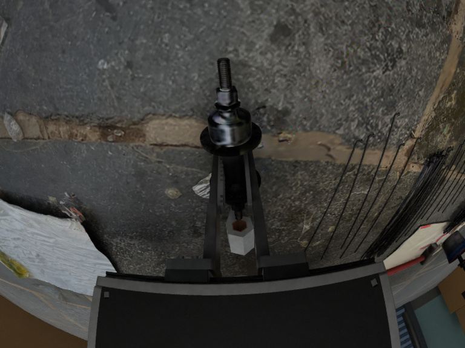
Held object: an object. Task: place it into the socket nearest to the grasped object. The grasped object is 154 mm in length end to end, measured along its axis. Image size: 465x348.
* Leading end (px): (238, 217)
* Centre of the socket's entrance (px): (239, 225)
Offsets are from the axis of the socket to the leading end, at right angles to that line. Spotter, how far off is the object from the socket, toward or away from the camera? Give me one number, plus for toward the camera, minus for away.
-5.1 mm
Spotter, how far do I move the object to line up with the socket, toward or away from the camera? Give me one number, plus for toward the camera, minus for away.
+5.1 mm
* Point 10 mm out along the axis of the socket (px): (238, 219)
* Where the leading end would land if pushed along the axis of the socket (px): (239, 221)
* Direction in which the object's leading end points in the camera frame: [0.08, 0.71, 0.70]
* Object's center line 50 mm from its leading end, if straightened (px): (235, 180)
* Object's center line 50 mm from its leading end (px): (235, 184)
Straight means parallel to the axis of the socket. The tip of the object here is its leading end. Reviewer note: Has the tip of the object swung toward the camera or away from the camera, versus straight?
The tip has swung 6° away from the camera.
